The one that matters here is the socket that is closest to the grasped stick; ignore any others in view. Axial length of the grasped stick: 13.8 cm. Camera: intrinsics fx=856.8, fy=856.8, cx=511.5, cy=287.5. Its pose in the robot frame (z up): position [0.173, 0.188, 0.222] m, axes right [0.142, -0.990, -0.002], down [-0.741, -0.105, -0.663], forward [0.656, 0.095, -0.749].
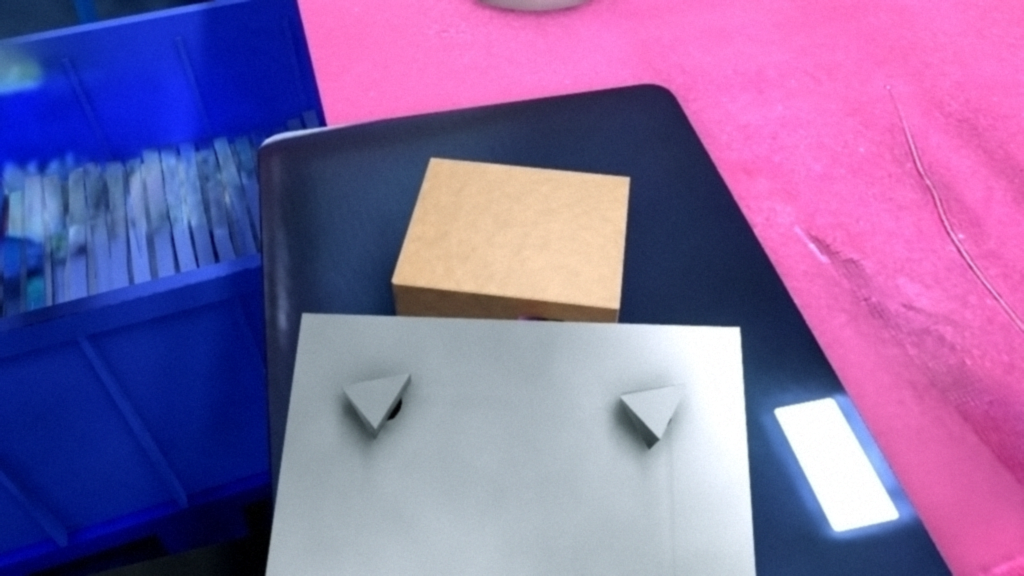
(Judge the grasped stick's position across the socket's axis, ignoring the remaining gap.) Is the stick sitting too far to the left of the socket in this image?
Yes
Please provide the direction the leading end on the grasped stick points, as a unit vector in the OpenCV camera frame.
[0.04, -0.63, 0.77]
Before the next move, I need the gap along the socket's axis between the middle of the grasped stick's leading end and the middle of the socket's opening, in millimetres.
0.5 mm
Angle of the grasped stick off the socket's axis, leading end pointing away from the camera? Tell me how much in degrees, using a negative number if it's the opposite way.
10
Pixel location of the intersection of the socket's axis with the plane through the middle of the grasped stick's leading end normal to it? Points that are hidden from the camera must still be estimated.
[550, 331]
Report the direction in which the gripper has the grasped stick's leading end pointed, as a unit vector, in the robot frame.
[0.98, 0.10, -0.16]
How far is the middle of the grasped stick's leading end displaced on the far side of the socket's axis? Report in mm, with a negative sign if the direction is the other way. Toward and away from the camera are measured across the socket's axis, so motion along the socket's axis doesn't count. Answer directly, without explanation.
-4.2
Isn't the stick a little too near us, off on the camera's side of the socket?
Yes
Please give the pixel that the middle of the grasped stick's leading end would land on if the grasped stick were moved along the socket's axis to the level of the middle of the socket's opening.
[531, 316]
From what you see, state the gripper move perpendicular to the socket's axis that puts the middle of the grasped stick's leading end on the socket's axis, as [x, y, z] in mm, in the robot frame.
[0.0, -5.3, -4.6]
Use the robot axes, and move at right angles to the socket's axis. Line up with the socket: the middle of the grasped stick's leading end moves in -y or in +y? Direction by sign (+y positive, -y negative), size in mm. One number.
-5.3
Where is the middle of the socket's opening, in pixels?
[550, 330]
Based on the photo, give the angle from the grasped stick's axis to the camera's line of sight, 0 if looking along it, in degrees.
41°
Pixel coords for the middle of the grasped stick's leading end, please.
[530, 318]
